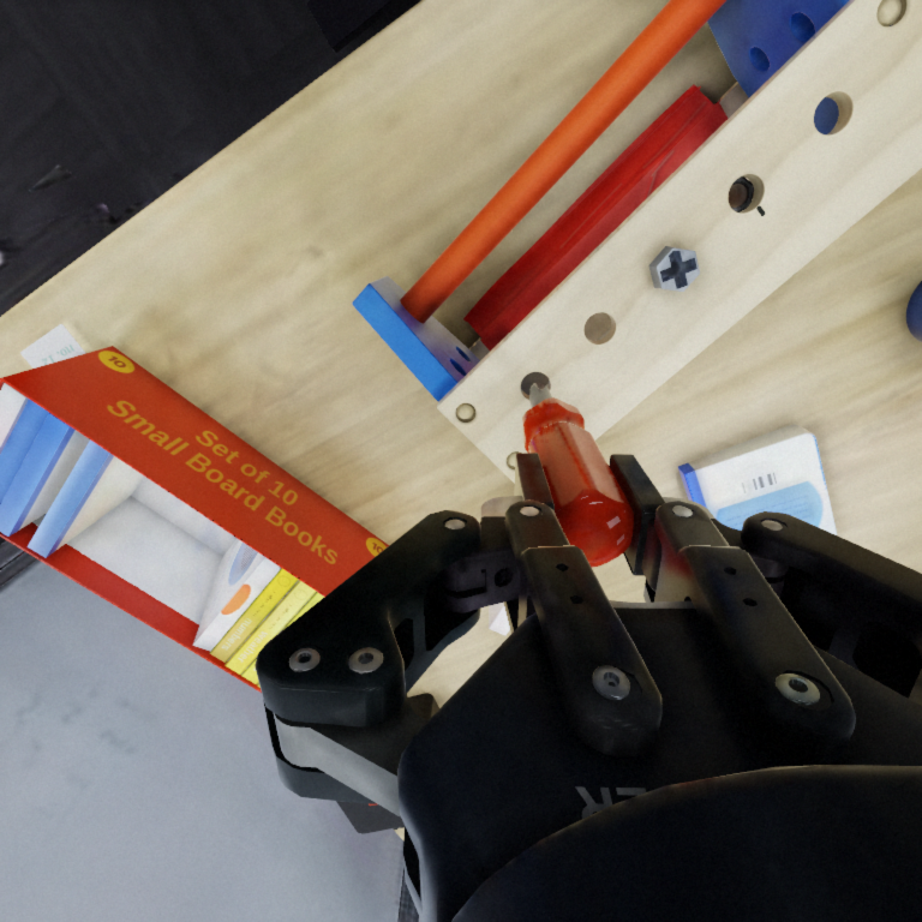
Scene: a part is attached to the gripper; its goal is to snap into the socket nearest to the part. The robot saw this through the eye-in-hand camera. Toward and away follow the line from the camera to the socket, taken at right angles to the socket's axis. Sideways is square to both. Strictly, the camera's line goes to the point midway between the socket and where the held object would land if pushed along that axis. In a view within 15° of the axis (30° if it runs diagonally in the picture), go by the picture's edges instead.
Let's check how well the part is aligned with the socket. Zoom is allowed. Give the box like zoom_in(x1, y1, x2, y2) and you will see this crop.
zoom_in(480, 320, 610, 450)
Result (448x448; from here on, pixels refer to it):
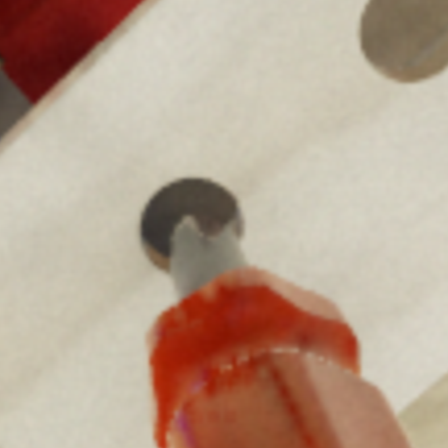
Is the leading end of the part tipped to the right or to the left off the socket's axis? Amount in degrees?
0.9° left
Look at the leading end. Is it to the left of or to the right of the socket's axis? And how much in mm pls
0.2 mm right
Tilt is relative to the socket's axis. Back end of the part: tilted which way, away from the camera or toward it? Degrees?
Away from the camera, 3.1°
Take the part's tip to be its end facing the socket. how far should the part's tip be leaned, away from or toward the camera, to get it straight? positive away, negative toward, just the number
+3.1°
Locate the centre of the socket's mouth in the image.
[191, 228]
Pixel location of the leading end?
[193, 228]
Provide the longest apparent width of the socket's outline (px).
104
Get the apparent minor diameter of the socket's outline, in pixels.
97
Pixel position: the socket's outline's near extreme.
[176, 180]
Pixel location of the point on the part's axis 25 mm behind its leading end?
[215, 287]
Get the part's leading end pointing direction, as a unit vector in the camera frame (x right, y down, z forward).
[0.01, -0.44, 0.90]
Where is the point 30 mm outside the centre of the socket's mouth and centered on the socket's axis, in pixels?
[211, 290]
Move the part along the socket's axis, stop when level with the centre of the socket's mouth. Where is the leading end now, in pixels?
[192, 226]
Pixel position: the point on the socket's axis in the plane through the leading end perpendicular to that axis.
[192, 230]
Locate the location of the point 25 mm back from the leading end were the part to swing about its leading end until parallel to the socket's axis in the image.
[209, 279]
